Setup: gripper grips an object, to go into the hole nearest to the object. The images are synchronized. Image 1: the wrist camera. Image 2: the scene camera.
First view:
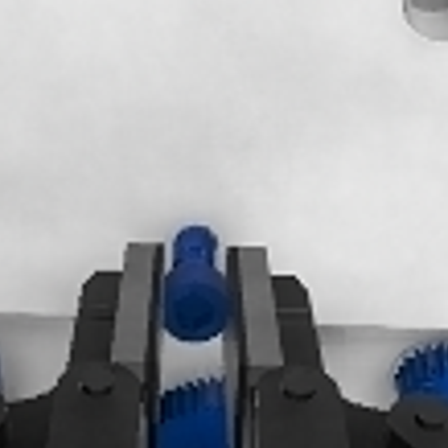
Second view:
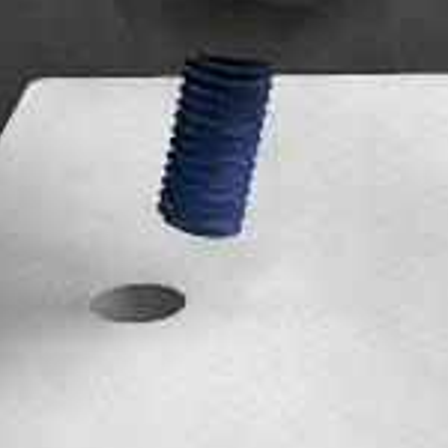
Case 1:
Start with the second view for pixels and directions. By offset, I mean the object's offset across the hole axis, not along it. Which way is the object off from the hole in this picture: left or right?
right
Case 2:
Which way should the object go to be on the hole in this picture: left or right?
left
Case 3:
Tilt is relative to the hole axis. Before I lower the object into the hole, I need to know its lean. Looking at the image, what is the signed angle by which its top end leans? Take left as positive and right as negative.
-13°
